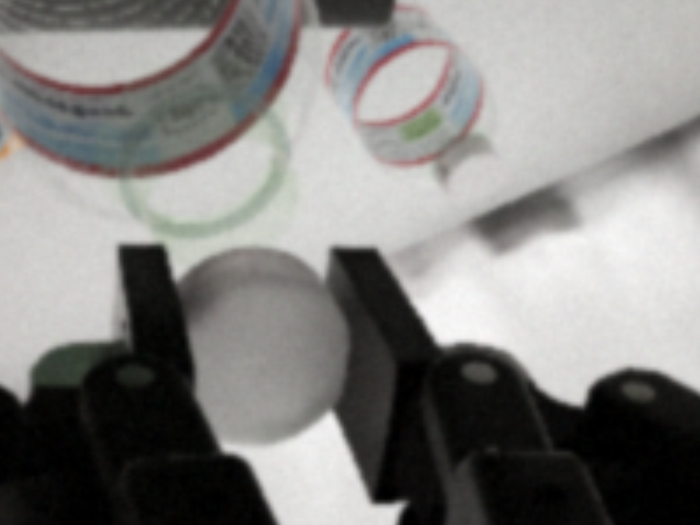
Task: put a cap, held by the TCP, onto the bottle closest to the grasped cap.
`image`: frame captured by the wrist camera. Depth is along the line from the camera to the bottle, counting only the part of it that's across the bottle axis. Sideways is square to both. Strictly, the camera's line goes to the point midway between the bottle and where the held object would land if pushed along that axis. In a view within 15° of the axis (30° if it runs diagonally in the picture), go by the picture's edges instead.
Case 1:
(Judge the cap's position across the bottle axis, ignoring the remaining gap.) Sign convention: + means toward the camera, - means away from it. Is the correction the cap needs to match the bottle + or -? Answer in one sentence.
The correction is +.
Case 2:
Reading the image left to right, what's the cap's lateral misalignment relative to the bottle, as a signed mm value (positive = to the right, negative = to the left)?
-4 mm
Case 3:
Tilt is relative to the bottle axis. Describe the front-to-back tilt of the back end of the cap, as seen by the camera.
Leaning toward the camera
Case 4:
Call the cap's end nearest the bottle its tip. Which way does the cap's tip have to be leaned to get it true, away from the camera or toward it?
Toward
